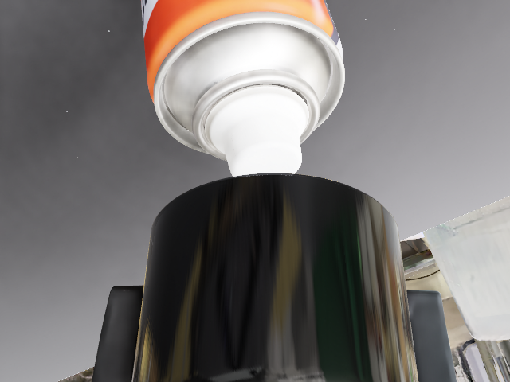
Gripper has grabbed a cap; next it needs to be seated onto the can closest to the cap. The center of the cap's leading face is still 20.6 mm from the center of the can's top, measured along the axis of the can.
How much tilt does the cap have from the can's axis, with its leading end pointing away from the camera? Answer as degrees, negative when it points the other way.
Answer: +3
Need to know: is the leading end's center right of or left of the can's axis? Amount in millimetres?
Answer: Left, 2.2 mm
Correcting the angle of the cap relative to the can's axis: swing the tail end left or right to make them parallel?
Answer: Right
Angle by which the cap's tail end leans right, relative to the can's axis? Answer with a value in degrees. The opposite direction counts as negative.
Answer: -10
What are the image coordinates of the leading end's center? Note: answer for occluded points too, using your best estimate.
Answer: (273, 245)
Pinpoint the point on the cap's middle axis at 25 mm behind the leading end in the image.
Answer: (274, 360)
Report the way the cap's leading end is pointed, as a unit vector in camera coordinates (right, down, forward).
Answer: [0.02, -0.82, 0.58]
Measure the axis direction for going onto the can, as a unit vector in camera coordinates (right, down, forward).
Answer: [-0.16, -0.82, 0.55]
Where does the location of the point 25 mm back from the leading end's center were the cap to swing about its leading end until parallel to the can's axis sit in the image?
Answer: (297, 359)
